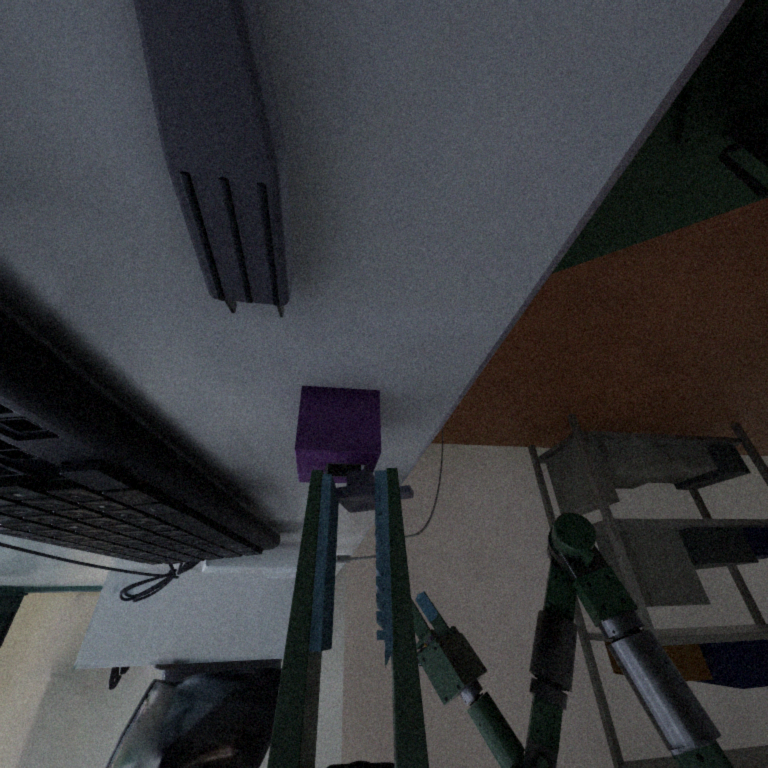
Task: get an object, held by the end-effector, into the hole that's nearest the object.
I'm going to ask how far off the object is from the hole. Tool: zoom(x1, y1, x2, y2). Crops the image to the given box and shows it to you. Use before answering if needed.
zoom(320, 400, 440, 520)
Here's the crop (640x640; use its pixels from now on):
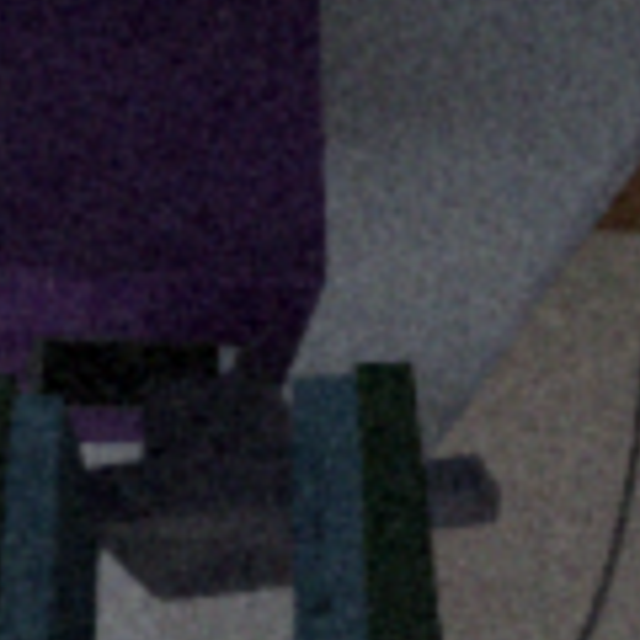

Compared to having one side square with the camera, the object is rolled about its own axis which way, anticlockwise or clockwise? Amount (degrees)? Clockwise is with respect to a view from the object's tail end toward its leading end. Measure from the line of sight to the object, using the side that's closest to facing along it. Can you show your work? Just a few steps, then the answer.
Across its leading end, its midline runs from (164,408) to (279,392)
Square to the camera, that would run from (160,400) to (282,400)
So it's rolled about 18° anticlockwise
So: 18° anticlockwise

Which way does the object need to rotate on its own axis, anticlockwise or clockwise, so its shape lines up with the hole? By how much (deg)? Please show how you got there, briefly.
Across its leading end, its midline runs from (164,408) to (279,392)
Matched to the hole, that would run from (161,398) to (281,403)
So it's rolled about 24° anticlockwise
So: 24° clockwise

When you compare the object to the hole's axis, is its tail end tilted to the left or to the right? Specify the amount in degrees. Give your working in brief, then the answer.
Leading end at (221,400)
10 mm back along its center line: (220,536)
If it were straight, that would be at (221,541)
The difference has a component of 1.5 px to the left
At about 14.42 px/mm, that's 1.5 / 14.42 = 0.1 mm
Its tail end leans asin(0.1 / 10) = 1° that way, so its leading end points to the right
So: 1° left

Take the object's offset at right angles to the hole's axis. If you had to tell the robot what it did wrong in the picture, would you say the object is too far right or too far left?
I'd say it's too far right.

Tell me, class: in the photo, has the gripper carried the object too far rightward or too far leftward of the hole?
It has carried it too far rightward.

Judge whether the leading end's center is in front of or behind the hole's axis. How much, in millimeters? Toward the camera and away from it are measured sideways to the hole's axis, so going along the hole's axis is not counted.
0.1 mm behind

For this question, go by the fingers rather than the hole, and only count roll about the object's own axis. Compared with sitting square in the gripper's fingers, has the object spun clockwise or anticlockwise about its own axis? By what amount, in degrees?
15° anticlockwise

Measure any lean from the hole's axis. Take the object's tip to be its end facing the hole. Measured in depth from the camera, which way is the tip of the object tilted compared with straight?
Away from the camera

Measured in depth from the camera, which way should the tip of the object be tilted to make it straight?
Toward the camera

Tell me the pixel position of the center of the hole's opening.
(135,376)

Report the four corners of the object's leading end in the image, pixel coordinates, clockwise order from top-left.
(143,383), (262,366), (296,416), (183,432)

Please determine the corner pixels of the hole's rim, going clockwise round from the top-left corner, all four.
(44,340), (238,346), (218,408), (38,404)

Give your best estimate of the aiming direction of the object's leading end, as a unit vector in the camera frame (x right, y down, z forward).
[-0.03, -0.78, 0.63]

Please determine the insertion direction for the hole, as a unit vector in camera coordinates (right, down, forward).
[-0.03, -0.84, 0.54]

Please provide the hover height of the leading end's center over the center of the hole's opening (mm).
1.8

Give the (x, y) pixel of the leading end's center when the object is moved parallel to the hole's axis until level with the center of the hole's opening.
(221,376)
